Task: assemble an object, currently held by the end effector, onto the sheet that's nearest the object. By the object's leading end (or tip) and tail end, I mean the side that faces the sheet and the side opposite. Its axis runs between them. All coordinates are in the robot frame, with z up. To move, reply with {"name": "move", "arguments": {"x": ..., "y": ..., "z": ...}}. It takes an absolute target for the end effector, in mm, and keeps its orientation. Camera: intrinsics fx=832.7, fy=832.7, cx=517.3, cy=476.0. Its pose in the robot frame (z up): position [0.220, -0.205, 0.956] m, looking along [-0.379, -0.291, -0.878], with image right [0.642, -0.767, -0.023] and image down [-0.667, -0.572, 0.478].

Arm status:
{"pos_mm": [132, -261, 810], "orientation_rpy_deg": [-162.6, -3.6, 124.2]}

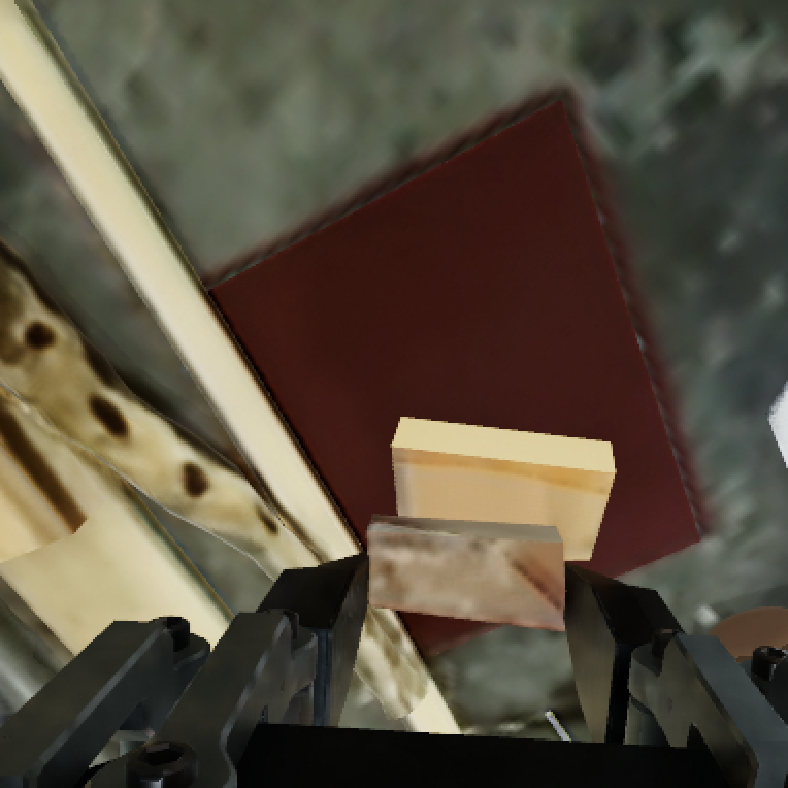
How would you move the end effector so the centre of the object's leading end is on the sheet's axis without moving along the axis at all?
{"name": "move", "arguments": {"x": 144, "y": -252, "z": 810}}
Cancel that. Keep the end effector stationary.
{"name": "move", "arguments": {"x": 132, "y": -261, "z": 810}}
